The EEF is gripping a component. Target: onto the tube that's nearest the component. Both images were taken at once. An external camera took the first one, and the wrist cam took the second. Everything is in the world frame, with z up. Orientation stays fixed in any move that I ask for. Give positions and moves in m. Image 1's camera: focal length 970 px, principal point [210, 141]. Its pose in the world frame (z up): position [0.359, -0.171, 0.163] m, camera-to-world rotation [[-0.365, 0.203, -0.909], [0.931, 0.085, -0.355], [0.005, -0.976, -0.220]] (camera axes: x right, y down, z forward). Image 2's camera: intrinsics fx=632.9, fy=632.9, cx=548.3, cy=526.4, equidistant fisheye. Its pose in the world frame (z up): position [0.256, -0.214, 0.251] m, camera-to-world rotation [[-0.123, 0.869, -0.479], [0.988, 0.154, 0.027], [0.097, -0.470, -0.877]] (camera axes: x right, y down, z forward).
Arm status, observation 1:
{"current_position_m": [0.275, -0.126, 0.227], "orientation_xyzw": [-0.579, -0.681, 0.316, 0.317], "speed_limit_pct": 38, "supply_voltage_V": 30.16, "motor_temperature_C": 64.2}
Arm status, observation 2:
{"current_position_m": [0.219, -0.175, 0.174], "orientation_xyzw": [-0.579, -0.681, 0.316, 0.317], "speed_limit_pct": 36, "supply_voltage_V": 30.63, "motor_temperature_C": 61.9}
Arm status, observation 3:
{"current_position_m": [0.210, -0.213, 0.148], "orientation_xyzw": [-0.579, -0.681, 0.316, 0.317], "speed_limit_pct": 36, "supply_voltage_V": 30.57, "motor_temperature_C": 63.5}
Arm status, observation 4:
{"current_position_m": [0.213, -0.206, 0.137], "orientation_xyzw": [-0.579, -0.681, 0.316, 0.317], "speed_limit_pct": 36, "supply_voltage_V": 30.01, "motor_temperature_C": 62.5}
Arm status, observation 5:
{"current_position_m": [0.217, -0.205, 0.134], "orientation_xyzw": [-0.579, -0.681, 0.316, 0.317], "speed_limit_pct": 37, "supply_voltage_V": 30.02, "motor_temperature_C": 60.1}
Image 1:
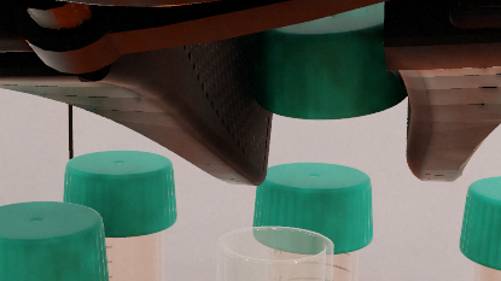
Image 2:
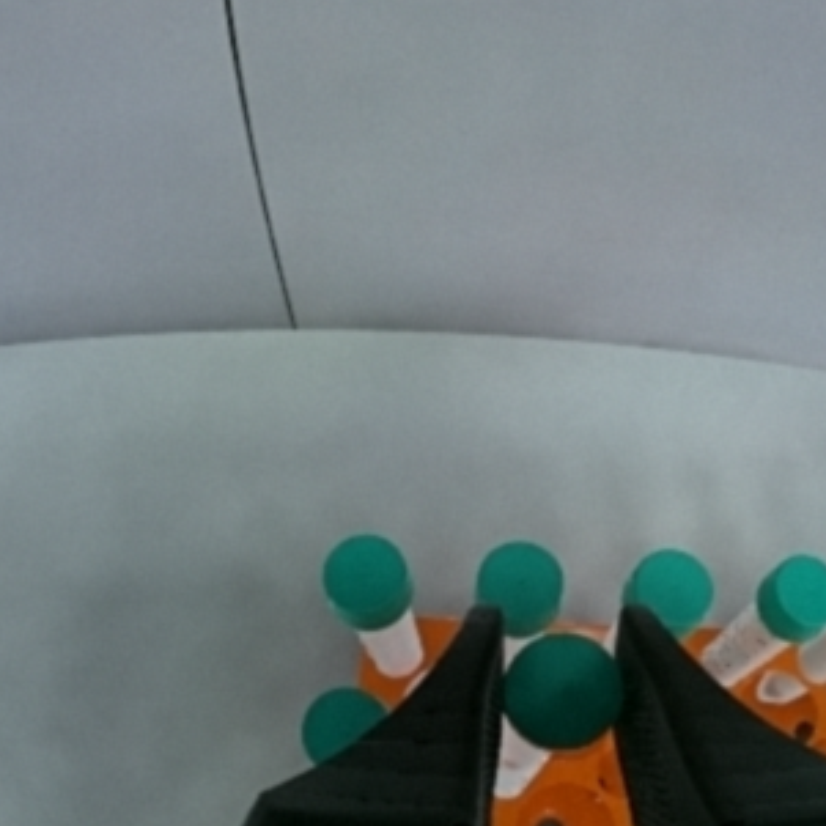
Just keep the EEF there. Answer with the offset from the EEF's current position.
[0.000, 0.000, 0.000]
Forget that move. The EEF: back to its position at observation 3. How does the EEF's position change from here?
[-0.007, -0.008, 0.014]
